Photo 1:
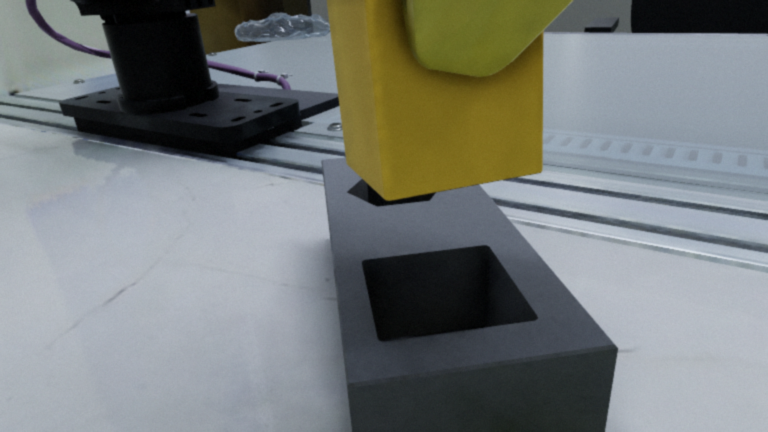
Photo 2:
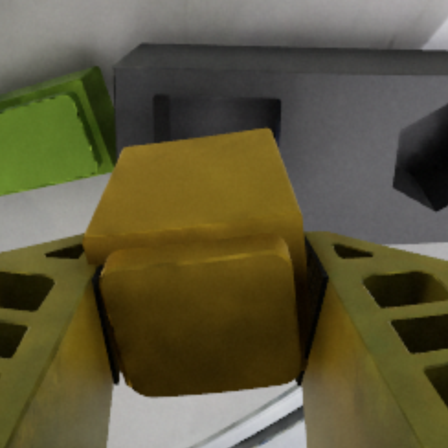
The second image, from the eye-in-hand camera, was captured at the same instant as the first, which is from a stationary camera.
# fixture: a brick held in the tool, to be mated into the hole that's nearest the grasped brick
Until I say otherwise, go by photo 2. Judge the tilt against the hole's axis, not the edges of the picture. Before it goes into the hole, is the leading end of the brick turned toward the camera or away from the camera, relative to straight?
away

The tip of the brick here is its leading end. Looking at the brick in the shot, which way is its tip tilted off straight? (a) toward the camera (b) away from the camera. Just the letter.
b

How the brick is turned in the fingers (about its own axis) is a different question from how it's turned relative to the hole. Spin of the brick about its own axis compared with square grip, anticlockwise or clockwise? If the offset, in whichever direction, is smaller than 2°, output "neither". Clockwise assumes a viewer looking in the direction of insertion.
Anticlockwise

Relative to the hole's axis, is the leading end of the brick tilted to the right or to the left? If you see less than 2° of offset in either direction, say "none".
Left

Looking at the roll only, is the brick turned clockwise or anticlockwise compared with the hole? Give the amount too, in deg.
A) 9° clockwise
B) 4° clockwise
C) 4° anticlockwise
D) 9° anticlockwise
D

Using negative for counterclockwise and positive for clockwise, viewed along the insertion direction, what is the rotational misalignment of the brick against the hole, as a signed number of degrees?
-9°
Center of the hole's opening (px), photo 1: [440, 286]
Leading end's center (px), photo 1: [435, 167]
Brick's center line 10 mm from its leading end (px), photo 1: [432, 120]
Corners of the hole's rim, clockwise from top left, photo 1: [361, 260], [488, 244], [540, 319], [378, 342]
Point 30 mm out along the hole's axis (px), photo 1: [438, 164]
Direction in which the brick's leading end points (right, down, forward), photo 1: [0.09, 0.94, 0.34]
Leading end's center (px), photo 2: [206, 205]
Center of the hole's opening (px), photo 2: [215, 156]
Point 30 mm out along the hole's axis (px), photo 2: [204, 208]
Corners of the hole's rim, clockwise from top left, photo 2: [152, 94], [281, 98], [275, 213], [155, 207]
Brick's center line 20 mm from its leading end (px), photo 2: [206, 252]
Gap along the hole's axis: 29 mm
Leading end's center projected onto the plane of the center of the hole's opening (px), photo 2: [217, 154]
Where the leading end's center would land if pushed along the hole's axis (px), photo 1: [438, 286]
